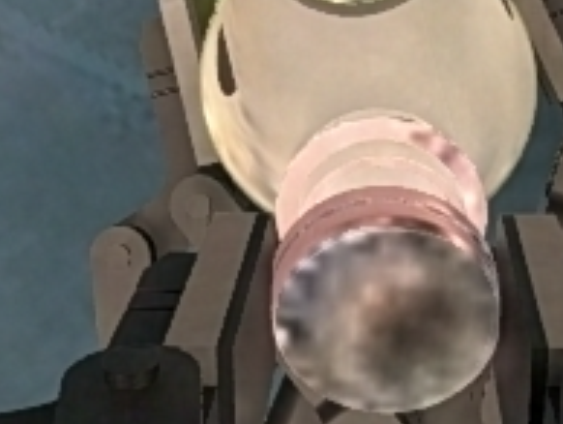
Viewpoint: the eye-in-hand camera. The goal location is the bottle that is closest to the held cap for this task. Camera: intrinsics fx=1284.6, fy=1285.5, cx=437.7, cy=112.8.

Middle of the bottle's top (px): (383, 238)
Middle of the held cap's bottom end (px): (384, 285)
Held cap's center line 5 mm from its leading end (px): (383, 307)
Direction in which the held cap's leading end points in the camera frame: [-0.03, -0.41, 0.91]
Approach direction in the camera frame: [-0.02, -0.33, 0.94]
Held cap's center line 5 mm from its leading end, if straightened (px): (383, 303)
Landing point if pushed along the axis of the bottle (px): (386, 213)
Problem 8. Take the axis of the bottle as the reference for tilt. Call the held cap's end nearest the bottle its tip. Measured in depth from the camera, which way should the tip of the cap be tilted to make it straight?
Away from the camera
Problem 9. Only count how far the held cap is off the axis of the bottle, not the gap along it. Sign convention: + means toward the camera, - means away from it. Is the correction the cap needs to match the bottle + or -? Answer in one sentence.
The correction is -.
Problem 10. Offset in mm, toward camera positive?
3.9 mm
